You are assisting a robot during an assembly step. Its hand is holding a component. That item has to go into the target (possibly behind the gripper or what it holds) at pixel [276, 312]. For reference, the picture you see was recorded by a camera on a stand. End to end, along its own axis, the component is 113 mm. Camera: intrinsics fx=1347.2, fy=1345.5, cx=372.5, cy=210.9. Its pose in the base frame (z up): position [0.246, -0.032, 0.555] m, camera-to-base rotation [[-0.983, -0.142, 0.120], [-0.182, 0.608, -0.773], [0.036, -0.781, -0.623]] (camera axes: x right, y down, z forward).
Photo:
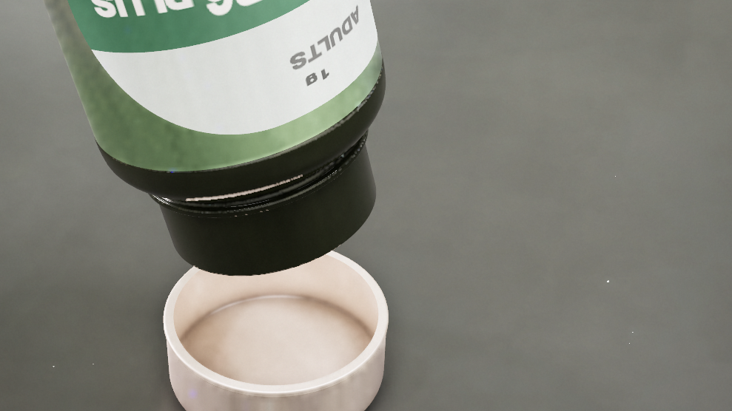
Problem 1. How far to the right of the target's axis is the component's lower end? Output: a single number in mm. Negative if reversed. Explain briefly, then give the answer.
Lower end at (274, 211), target at (276, 312)
Gap along the axis ≈ 27.9 mm
Pushed straight in, it lands at (275, 301)
Its miss has a component of 1.3 px left
Scale that way ≈ 4.18 px/mm
Offset = 1.3 / 4.18 = 0.3 mm
Answer: -0.3
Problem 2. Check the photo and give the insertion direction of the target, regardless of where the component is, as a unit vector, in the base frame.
[0.00, 0.00, -1.00]
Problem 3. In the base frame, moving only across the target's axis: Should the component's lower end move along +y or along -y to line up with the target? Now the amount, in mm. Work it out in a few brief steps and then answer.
Move right ≈ 0.3 mm, along [-0.97, -0.24, 0.00]
Move to the far side ≈ -3.7 mm, along [0.24, -0.97, 0.00]
y: 0.3 × -0.24 + -3.7 × -0.97 = 3.5 mm
Answer: 3.5 mm +y
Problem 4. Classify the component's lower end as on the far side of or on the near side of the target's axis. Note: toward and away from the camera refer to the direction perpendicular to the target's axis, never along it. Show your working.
Lower end at (274, 211), target at (276, 312)
Gap along the axis ≈ 27.9 mm
Pushed straight in, it lands at (275, 301)
Its miss has a component of 10.4 px to the far side
Scale that way ≈ 2.83 px/mm
Offset = 10.4 / 2.83 = 3.7 mm
Answer: far side
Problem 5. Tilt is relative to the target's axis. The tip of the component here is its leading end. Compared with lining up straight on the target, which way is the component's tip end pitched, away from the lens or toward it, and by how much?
Toward the lens, 5°
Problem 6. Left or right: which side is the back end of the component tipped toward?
Left
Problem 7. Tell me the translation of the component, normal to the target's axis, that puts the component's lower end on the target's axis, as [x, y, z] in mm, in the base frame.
[-1.2, 3.5, 0.0]
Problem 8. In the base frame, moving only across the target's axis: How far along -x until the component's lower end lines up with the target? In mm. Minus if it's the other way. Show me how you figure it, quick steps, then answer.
Move right ≈ 0.3 mm, along [-0.97, -0.24, 0.00]
Move to the far side ≈ -3.7 mm, along [0.24, -0.97, 0.00]
x: 0.3 × -0.97 + -3.7 × 0.24 = -1.2 mm
Answer: +1.2
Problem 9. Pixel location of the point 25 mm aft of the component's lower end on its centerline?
(246, 118)
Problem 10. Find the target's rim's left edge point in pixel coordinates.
(172, 313)
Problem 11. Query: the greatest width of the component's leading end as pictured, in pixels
210
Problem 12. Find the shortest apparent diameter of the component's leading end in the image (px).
114
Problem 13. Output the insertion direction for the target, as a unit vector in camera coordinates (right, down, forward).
[-0.04, 0.78, 0.62]
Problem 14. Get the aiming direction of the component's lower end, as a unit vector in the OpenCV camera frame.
[0.20, 0.80, 0.56]
